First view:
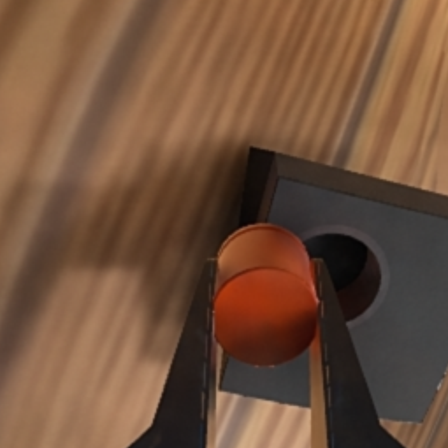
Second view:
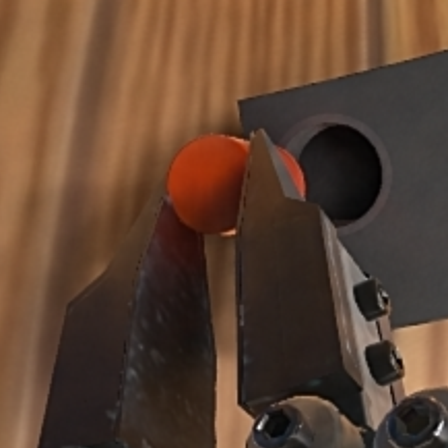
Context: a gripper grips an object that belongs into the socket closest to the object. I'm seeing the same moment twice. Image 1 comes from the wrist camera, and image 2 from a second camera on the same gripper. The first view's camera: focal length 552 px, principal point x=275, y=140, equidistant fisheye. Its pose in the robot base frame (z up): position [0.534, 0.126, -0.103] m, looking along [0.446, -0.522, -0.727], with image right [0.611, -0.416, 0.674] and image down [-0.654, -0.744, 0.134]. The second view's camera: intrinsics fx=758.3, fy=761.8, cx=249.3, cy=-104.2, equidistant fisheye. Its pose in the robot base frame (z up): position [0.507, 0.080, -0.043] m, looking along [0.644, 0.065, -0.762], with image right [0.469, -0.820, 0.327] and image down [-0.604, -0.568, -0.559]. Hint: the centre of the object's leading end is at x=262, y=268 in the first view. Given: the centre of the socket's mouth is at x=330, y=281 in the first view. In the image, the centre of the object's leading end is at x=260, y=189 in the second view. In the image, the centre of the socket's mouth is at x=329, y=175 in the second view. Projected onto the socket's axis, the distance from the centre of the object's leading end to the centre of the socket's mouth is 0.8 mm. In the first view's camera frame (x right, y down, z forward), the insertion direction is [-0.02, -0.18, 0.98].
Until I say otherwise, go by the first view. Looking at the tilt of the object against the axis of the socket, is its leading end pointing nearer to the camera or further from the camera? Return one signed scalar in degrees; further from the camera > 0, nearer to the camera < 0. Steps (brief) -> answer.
Leading end at x=262, y=268
20 mm back along its center line: x=264, y=309
If it were straight, that would be at x=263, y=320
The difference has a component of 9.9 px nearer to the camera
At about 5.72 px/mm, that's 9.9 / 5.72 = 1.7 mm
Its rear end leans asin(1.7 / 20) = 5° that way, so its leading end points further from the camera
Final answer: 5
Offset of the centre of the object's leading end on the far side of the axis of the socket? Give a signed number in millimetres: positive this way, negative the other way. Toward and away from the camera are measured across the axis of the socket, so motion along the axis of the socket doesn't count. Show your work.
The first view: leading end at x=262, y=268, socket at x=330, y=281
The second view: leading end at x=260, y=189, socket at x=329, y=175
Let g be the gap along the axis, d the offset away from the first view's camera, and s the offset to the right in the first view
s ≈ -12.2 mm
In the first view it looks -5.7 mm out along the axis: 0.44 g + 0.89 d + 0.12 s = -5.7
In the second view it looks 0.0 mm across the axis (down is positive): 0.92 d - 0.39 s = 0.0
Solving: g = 0.8 mm, d = -5.2 mm
Final answer: -5.2
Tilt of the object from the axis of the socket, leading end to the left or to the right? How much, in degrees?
1° left
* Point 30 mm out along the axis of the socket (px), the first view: x=354, y=369
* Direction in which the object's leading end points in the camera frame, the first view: [-0.04, -0.09, 1.00]
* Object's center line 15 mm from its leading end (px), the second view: x=231, y=186
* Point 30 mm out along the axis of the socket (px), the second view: x=285, y=184
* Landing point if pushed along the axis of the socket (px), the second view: x=261, y=188
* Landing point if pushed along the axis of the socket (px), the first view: x=262, y=266
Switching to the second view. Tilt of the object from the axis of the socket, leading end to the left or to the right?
Right
